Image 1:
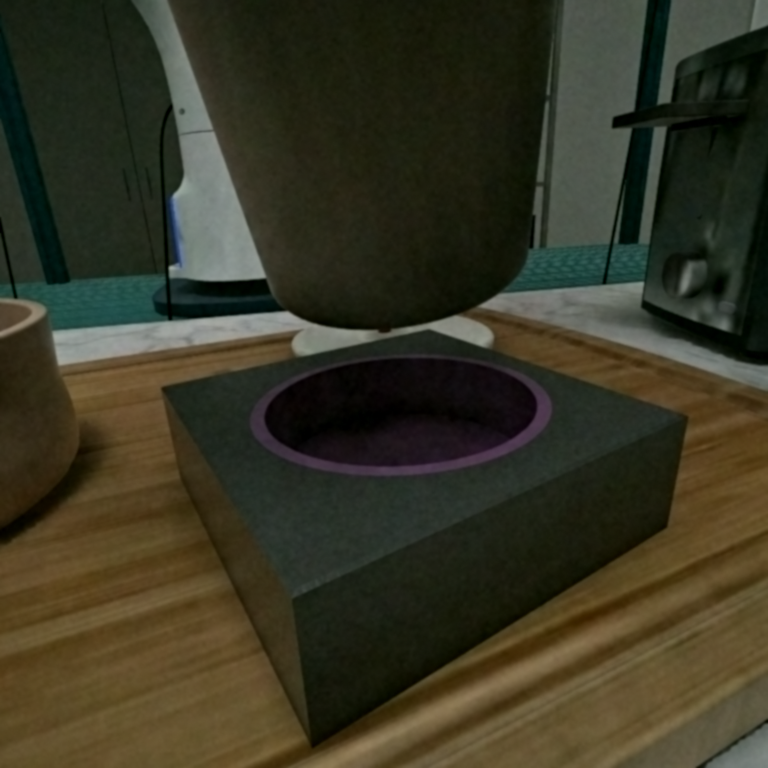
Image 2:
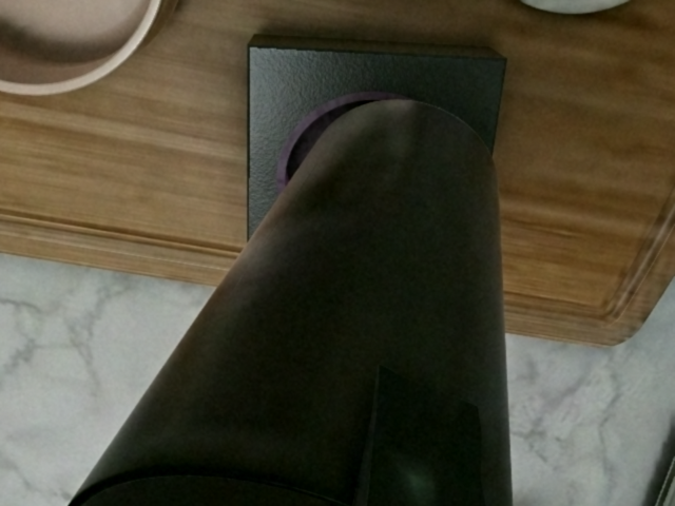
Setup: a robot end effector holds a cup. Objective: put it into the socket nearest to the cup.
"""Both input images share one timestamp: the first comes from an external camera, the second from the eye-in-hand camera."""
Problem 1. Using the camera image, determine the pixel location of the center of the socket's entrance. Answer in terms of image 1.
(400, 399)

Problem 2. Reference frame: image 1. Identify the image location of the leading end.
(398, 264)

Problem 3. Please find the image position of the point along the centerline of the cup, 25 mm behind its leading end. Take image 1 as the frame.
(387, 174)

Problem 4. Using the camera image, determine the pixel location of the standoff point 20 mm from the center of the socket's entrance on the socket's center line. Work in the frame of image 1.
(398, 330)

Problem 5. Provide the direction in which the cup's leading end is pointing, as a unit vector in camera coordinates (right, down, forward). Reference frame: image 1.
[0.12, 0.77, 0.62]

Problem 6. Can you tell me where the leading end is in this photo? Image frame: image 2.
(402, 181)

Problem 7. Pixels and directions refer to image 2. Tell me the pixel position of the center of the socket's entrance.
(371, 182)

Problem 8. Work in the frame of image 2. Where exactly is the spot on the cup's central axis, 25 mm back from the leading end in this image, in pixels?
(392, 216)

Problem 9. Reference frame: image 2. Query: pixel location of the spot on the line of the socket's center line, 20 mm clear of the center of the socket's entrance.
(374, 197)

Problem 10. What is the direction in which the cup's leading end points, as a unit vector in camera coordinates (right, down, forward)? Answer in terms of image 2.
[0.22, -0.58, 0.79]

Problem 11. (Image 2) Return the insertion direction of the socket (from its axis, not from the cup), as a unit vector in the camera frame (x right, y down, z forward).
[-0.02, -0.41, 0.91]

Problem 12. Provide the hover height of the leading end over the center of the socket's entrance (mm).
35.1 mm

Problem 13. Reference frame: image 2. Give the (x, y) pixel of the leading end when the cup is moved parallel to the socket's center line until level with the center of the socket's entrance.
(393, 155)

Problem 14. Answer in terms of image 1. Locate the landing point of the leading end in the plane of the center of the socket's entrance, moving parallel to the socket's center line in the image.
(401, 380)

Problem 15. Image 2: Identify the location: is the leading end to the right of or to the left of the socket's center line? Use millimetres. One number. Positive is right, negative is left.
12.3

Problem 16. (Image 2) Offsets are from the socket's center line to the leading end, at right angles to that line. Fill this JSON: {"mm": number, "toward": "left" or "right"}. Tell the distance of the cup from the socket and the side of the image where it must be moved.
{"mm": 12.3, "toward": "left"}

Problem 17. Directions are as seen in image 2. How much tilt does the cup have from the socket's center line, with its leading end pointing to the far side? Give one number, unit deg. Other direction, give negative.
-7

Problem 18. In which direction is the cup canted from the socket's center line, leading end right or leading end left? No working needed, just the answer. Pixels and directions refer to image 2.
right

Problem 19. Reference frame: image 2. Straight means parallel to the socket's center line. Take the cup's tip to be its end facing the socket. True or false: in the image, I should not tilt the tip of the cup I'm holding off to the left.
False

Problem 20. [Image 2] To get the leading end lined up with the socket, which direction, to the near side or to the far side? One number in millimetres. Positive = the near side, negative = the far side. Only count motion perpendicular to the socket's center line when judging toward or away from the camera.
-8.9

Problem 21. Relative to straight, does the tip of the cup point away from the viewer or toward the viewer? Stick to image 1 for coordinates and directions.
away

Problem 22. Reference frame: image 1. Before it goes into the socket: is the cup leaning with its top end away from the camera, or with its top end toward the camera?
toward
